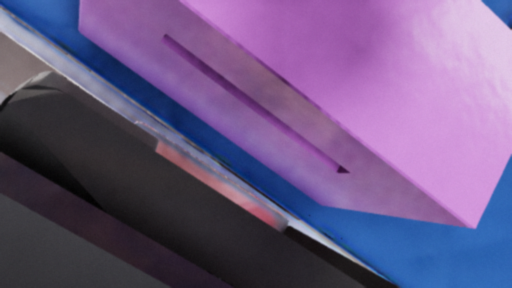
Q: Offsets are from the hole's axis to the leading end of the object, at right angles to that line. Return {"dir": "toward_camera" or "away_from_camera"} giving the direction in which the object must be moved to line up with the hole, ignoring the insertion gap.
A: {"dir": "toward_camera"}
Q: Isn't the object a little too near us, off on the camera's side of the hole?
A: No
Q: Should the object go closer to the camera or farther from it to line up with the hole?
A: Closer
